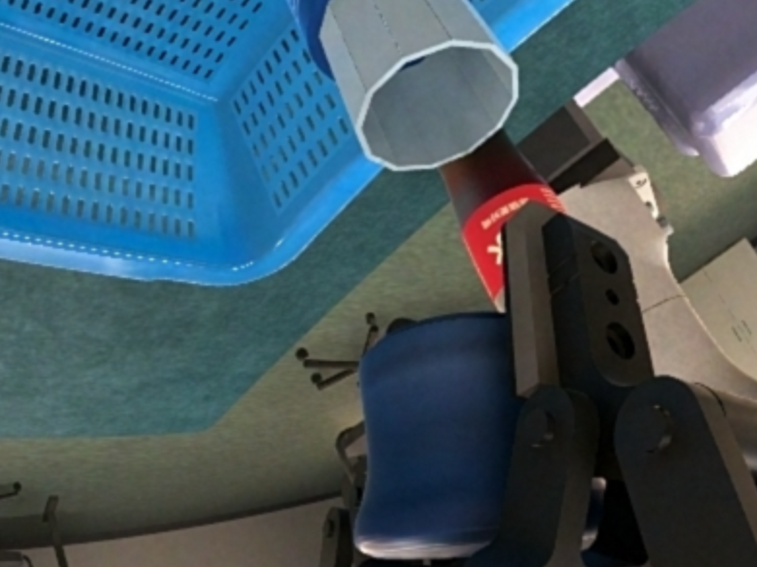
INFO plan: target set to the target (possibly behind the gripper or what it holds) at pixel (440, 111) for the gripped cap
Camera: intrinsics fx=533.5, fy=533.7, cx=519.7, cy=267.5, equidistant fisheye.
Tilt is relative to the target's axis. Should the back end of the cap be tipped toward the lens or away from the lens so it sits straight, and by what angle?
Away from the lens, 11°
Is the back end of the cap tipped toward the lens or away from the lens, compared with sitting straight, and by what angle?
Toward the lens, 11°
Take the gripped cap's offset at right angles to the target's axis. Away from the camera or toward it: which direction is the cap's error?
Away from the camera.
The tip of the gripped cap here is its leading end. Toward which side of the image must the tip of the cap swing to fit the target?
Left
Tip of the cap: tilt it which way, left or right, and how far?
17° to the left
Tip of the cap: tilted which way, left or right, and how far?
17° to the right
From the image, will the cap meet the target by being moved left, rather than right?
No
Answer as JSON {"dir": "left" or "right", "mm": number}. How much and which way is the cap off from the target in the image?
{"dir": "left", "mm": 18.0}
